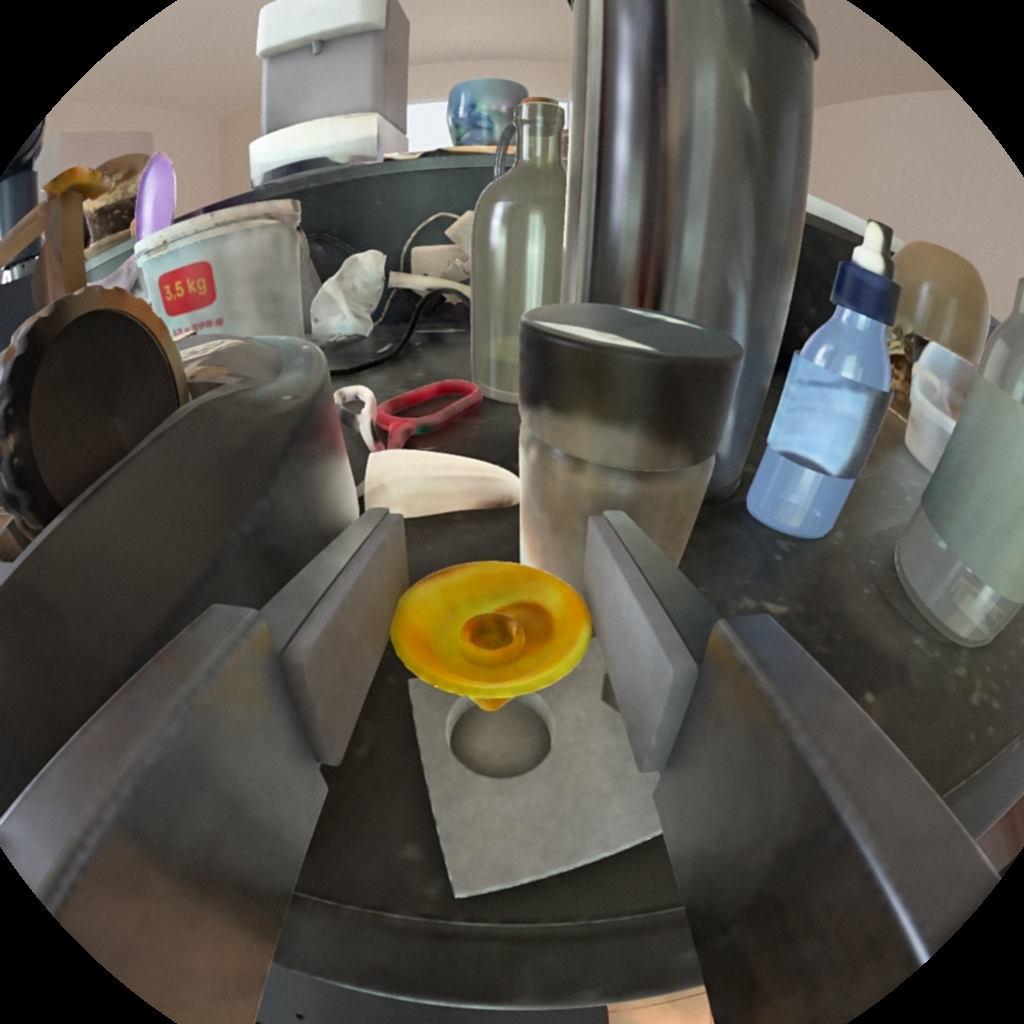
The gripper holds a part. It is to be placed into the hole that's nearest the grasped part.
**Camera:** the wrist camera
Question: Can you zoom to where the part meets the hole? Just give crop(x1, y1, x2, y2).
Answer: crop(330, 630, 570, 870)
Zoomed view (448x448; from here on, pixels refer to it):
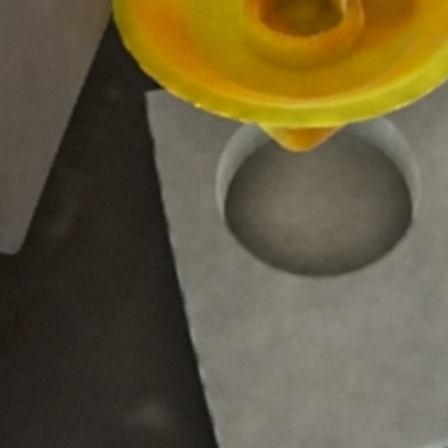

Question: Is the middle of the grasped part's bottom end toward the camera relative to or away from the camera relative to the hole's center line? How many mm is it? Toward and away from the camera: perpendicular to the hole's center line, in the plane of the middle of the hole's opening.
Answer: away, 4.1 mm

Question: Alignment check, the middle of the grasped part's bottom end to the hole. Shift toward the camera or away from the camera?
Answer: toward

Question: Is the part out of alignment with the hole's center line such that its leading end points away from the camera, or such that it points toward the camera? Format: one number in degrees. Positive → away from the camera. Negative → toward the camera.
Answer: -12

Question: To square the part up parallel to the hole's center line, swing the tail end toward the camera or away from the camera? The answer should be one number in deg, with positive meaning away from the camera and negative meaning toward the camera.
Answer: -12

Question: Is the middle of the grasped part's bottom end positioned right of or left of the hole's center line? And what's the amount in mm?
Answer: left, 1.6 mm

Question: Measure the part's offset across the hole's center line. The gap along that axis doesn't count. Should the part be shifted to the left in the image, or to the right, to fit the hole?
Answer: It should be shifted to the right.
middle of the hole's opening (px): [318, 182]
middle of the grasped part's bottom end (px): [302, 86]
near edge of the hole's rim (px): [321, 277]
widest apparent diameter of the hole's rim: 205 px
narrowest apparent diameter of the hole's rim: 180 px
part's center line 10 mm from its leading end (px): [301, 24]
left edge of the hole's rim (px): [215, 182]
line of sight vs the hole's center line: 23°
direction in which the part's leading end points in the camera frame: [-0.02, 0.89, 0.45]
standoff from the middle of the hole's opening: 18.6 mm
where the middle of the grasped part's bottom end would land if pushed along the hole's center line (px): [305, 154]
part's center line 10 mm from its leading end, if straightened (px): [300, 39]
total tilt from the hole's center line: 12°
